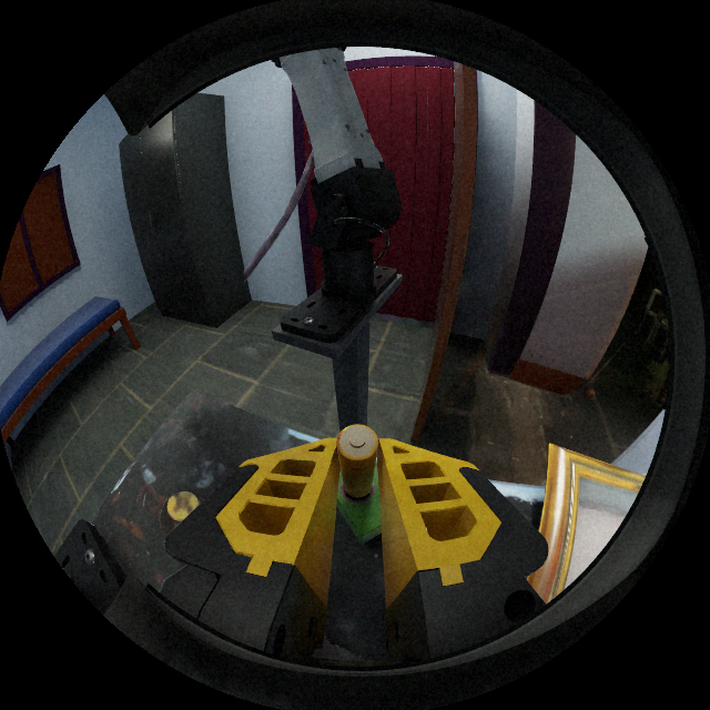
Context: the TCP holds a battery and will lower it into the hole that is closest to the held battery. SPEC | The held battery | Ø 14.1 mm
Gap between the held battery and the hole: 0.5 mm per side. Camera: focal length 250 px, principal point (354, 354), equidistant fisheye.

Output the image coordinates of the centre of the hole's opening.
(357, 487)

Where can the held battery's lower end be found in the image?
(358, 484)

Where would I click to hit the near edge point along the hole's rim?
(357, 501)

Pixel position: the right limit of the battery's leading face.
(372, 484)

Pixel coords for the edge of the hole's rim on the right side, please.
(372, 487)

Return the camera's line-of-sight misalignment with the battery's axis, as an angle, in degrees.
17°

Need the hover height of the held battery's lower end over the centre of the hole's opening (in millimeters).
4 mm

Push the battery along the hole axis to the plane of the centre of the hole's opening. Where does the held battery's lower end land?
(358, 487)

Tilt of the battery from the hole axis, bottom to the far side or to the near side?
far side

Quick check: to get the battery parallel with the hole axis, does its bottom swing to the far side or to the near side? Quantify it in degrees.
near side, 3°

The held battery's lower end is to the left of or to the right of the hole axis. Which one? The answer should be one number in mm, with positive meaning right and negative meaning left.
0

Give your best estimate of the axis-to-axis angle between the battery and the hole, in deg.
3°
